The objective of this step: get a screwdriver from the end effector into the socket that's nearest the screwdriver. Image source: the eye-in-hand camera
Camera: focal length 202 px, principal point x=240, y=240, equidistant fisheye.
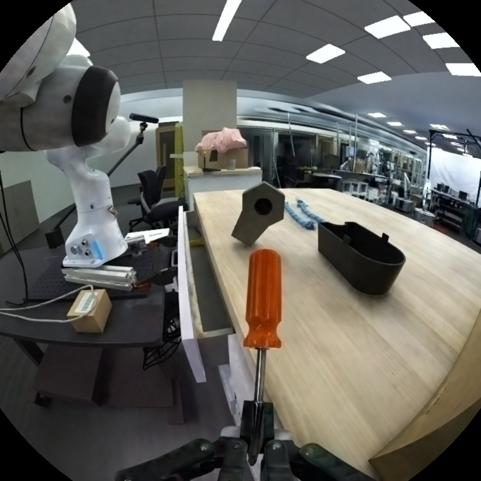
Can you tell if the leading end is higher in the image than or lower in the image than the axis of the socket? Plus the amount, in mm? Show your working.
Leading end at x=265, y=254, socket at x=263, y=206
Gap along the axis ≈ 192.2 mm
Pushed straight in, it lands at x=264, y=204
Its miss has a component of 2.0 px toward the top of the picture
Scale that way ≈ 0.53 px/mm
Offset = 2.0 / 0.53 = 3.8 mm
Final answer: 3.8 mm higher
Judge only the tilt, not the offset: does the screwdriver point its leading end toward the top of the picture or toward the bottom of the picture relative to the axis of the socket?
Up
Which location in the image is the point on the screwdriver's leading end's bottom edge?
x=264, y=261
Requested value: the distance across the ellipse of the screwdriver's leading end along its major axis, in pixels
27
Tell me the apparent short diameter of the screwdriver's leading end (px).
14
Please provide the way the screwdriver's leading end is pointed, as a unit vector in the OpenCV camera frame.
[0.08, -0.83, 0.56]
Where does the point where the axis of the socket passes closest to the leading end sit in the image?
x=262, y=258
